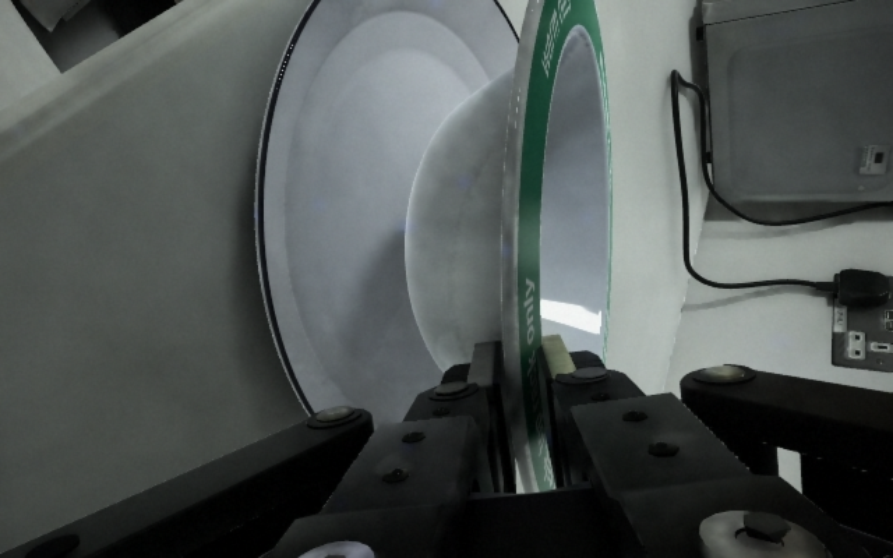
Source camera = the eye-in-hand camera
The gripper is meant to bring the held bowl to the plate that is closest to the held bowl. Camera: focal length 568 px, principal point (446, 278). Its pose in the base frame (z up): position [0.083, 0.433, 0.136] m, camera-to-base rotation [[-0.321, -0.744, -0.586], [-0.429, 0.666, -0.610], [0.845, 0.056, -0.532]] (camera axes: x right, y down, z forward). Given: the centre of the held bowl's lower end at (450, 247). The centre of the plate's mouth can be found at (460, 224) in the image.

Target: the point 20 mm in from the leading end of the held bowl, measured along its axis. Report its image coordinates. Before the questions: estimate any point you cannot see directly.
(506, 248)
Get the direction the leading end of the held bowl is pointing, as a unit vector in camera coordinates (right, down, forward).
[-0.93, -0.03, 0.38]
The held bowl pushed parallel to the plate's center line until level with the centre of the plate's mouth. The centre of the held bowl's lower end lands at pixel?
(421, 246)
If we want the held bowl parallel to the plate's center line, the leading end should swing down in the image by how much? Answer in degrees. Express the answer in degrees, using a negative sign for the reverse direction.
-1
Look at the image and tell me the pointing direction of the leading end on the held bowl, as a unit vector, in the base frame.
[0.10, 0.15, -0.98]
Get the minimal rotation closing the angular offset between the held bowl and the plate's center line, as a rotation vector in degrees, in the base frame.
[-9, 6, 0]
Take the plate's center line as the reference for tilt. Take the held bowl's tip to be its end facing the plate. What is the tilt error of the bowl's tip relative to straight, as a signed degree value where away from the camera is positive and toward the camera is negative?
-10°
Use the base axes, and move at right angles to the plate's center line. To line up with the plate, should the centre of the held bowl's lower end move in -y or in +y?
-y
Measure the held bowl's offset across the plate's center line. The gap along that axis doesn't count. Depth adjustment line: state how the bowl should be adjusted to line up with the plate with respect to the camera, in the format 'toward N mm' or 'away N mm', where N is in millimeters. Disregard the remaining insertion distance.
away 27 mm
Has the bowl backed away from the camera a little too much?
No
